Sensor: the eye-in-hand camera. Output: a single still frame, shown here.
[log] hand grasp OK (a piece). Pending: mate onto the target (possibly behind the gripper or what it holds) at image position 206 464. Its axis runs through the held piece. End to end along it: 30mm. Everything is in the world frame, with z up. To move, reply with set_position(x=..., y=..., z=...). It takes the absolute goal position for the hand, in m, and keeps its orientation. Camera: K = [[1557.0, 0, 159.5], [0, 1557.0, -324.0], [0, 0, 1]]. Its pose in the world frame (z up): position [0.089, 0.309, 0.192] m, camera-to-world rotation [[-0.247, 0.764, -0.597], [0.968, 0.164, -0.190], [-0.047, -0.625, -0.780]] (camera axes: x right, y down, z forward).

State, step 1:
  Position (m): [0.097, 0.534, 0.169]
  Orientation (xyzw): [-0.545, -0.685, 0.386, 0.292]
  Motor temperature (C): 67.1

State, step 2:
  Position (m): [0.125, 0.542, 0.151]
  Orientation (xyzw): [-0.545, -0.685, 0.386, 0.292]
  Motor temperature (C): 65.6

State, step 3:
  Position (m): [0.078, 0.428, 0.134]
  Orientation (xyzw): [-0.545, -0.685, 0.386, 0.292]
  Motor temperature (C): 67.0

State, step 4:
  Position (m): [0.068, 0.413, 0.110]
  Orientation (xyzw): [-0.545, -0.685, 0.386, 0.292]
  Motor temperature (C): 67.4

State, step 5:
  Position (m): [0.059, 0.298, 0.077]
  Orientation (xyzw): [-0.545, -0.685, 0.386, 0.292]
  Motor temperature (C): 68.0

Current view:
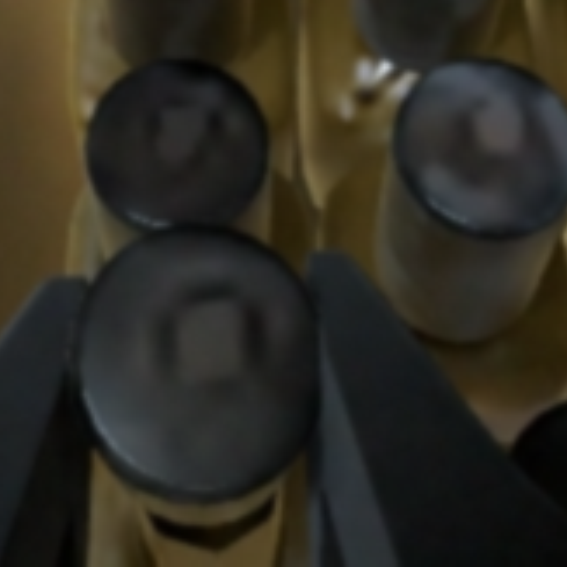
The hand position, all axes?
[0.059, 0.298, 0.077]

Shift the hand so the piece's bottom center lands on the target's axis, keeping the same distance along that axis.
set_position(x=0.062, y=0.299, z=0.077)

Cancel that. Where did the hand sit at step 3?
[0.078, 0.428, 0.134]

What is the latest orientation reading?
[-0.545, -0.685, 0.386, 0.292]
